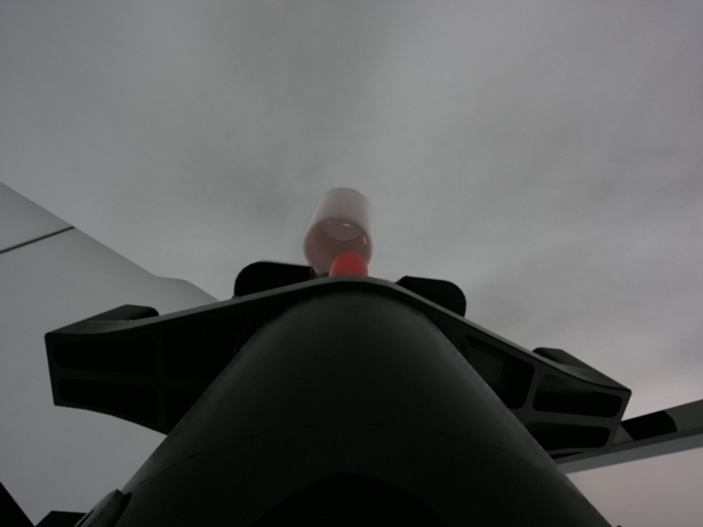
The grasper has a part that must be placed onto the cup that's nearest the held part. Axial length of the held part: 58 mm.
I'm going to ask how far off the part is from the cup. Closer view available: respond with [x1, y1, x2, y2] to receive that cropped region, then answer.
[280, 170, 430, 320]
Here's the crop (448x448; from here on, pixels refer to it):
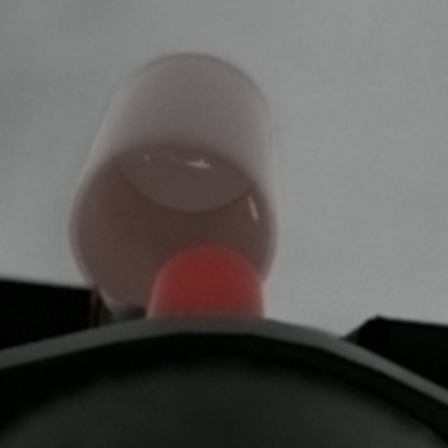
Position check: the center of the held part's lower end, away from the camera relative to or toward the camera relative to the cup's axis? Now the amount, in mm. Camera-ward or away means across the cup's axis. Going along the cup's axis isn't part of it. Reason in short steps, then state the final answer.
Leading end at x=208, y=294, cup at x=171, y=248
Gap along the axis ≈ 17.6 mm
Pushed straight on, it lands at x=210, y=260
Its miss has a component of 7.2 px away from the camera
Scale that way ≈ 3.15 px/mm
Offset = 7.2 / 3.15 = 2.3 mm
=> Away, 2.3 mm
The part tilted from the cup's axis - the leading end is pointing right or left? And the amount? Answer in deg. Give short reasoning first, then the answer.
Leading end at x=208, y=294
10 mm back along its center line: x=207, y=315
If it were straight, that would be at x=207, y=316
The difference has a component of 0.0 px left
At about 4.12 px/mm, that's 0.0 / 4.12 = 0.0 mm
Its tail end leans asin(0.0 / 10) = 0° that way
=> 0°
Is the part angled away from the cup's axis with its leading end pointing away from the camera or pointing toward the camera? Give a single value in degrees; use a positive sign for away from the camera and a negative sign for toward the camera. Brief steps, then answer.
Leading end at x=208, y=294
10 mm back along its center line: x=207, y=315
If it were straight, that would be at x=207, y=316
The difference has a component of 0.7 px toward the camera
At about 3.42 px/mm, that's 0.7 / 3.42 = 0.2 mm
Its tail end leans asin(0.2 / 10) = 1° that way, so its leading end points away from the camera
=> 1
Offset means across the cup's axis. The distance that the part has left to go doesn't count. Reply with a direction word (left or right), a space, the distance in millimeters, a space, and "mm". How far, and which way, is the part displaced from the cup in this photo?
right 11.3 mm
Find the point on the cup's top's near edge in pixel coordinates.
x=180, y=154
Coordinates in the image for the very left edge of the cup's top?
x=71, y=236
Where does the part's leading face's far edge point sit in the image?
x=202, y=338
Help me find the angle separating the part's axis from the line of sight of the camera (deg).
31°
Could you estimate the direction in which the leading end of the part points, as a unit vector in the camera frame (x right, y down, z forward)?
[0.03, -0.50, 0.87]
